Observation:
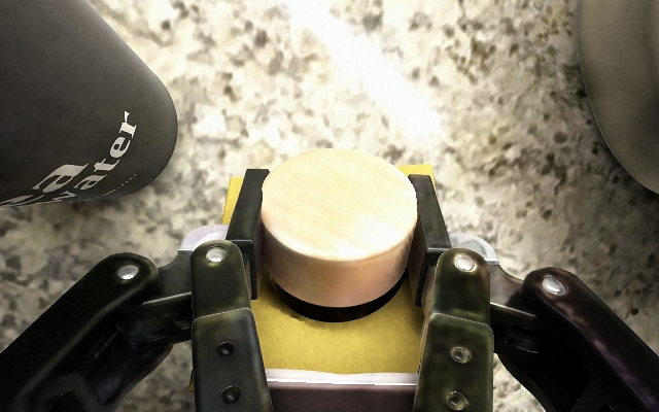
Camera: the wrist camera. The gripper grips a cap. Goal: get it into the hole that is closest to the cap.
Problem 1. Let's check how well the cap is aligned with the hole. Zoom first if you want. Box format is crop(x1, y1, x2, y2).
crop(210, 120, 460, 370)
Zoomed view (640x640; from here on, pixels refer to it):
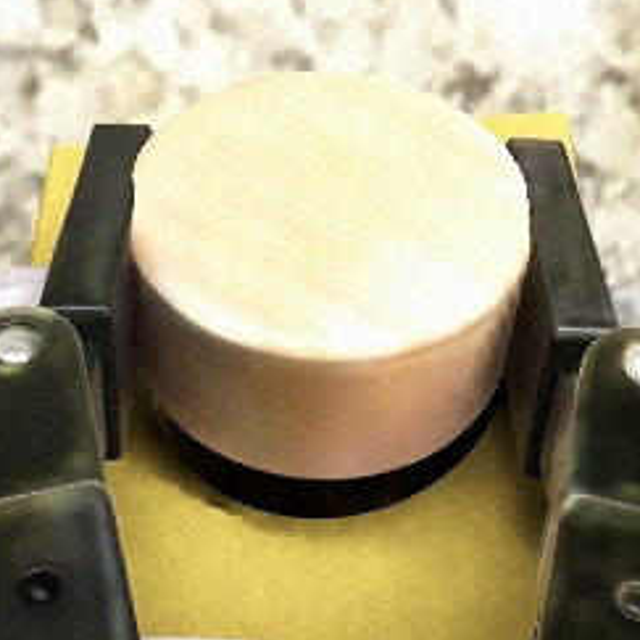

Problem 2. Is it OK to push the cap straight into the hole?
Not yet. Tilt the cap's tail end 10 degrees to the left and 7 degrees nearer to the camera, pivoting on its leading end. Move the cap 2.9 mm further from the camera. Then push it straight in.
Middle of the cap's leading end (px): (320, 324)
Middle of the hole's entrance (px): (326, 347)
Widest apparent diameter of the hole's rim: 362 px
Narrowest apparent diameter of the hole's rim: 309 px
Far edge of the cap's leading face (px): (291, 199)
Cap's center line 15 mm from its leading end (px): (325, 240)
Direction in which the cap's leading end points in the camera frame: [-0.03, 0.72, 0.69]
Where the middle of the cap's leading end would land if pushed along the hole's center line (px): (329, 366)
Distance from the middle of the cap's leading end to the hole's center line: 2.9 mm
